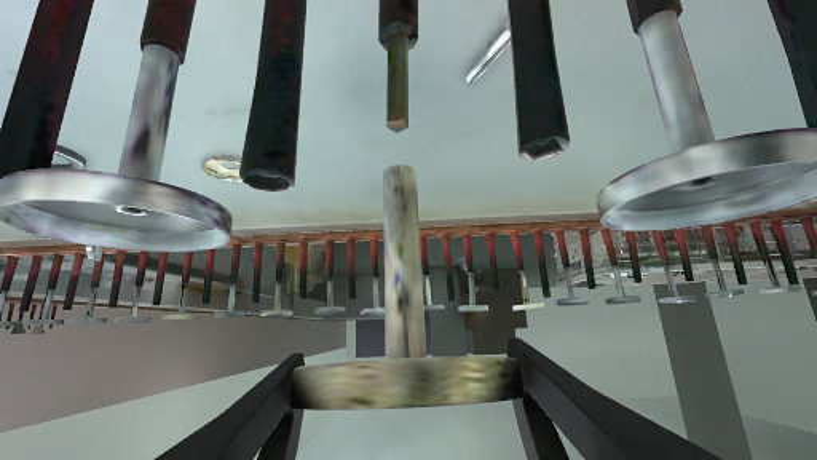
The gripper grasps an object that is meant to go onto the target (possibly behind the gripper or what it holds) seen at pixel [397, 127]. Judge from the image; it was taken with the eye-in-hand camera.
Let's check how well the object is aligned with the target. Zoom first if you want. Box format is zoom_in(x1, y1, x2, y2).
zoom_in(320, 80, 500, 260)
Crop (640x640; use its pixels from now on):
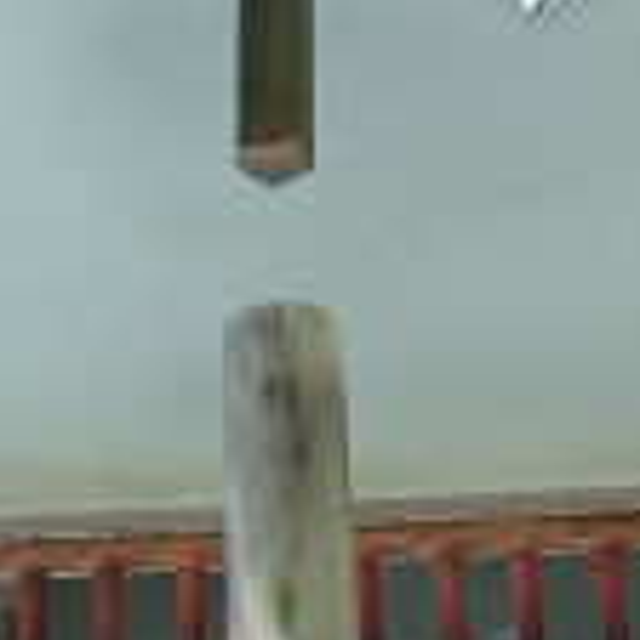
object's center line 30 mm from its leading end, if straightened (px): (291, 612)
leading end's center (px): (282, 334)
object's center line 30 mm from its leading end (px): (292, 600)
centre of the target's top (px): (275, 167)
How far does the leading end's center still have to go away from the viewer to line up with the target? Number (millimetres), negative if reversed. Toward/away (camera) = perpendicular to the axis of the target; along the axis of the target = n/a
-7.4
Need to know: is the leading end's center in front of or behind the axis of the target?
behind
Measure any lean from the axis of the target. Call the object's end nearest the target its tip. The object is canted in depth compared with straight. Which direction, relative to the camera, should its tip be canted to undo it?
Toward the camera
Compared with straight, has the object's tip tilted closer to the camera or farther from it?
Farther from the camera.
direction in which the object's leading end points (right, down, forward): [-0.04, -0.92, 0.40]
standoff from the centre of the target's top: 15.4 mm
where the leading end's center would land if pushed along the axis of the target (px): (278, 204)
